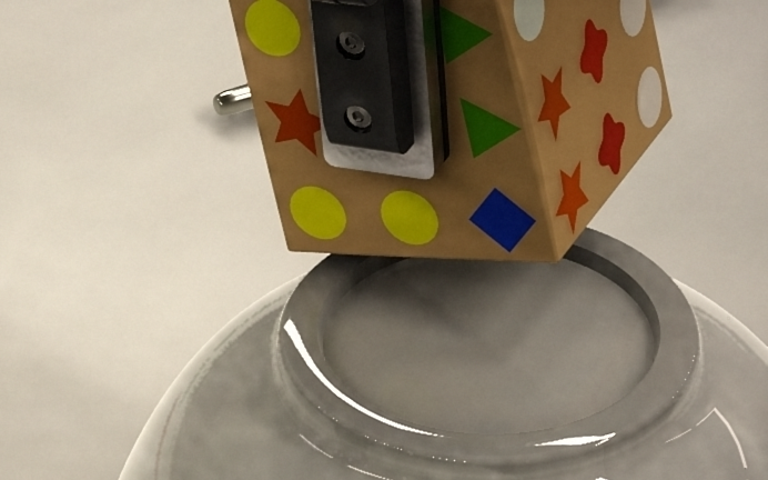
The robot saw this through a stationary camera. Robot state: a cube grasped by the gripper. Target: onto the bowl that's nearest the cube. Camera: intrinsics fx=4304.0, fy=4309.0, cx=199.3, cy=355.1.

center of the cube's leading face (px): (484, 187)
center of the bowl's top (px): (488, 342)
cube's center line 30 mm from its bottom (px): (448, 39)
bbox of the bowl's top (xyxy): [320, 245, 655, 445]
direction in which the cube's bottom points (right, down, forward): [0.24, 0.85, 0.47]
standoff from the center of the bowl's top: 10.4 mm
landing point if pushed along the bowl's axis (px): (483, 234)
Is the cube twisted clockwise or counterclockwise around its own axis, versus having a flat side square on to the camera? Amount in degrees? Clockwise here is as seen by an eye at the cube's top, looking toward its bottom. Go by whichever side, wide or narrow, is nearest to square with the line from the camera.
clockwise, 30°
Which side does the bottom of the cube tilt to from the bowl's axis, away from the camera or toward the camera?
toward
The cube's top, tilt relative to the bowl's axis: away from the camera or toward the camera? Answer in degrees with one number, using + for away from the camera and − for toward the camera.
7
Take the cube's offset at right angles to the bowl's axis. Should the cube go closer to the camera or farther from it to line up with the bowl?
Closer
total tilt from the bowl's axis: 15°
